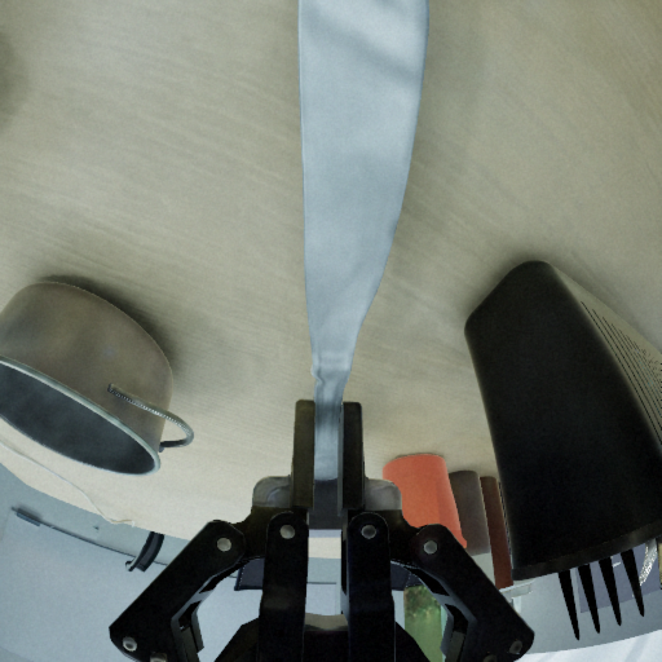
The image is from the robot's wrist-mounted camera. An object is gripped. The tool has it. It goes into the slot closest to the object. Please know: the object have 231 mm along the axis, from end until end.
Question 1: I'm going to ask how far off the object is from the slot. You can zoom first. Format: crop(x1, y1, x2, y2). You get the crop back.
crop(260, 390, 390, 520)
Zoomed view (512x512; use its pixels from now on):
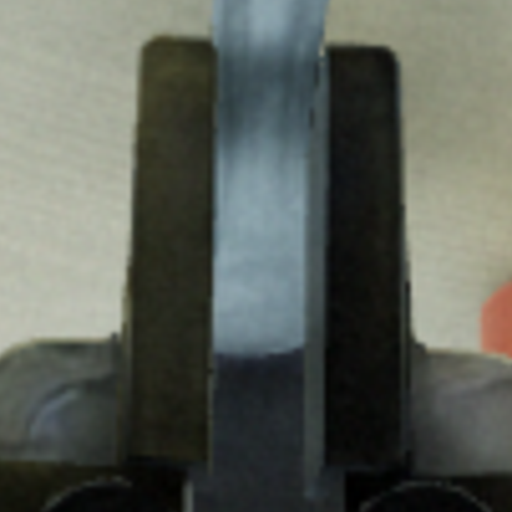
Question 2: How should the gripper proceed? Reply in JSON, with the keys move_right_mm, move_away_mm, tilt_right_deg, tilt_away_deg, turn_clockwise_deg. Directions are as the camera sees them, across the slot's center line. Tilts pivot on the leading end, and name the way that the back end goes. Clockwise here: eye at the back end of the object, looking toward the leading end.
{"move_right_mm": 5.2, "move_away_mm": 0.4, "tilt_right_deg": 2, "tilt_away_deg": 0, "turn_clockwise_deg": 0}
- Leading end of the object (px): [245, 348]
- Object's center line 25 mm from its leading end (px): [250, 292]
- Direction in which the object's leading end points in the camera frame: [-0.05, 0.67, 0.74]
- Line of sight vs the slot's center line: 17°
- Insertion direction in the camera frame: [-0.08, 0.67, 0.74]
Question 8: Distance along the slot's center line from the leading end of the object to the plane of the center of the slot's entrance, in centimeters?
Unclear from this far: about 0.00 to 1.40 cm. A closer look would help.
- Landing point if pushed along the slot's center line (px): [244, 354]
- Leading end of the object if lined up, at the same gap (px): [281, 354]
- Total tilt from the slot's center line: 2°
